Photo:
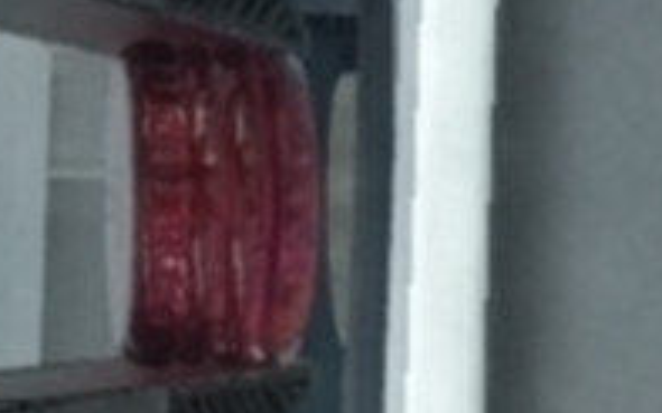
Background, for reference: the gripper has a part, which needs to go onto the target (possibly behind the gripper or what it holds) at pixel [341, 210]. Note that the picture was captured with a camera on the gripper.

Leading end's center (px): (288, 209)
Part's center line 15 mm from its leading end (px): (155, 205)
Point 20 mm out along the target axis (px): (165, 208)
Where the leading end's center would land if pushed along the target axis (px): (341, 209)
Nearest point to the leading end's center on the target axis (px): (288, 210)
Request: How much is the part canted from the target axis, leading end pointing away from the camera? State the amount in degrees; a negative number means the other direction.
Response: +7
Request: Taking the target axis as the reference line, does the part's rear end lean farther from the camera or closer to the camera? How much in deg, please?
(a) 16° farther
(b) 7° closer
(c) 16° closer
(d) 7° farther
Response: b
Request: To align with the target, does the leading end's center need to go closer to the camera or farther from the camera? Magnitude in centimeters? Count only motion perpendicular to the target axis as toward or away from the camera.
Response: Can't tell exactly from this view: probably between 0.30 cm closer and 1.20 cm farther. I'd look again from closer, or from another side.
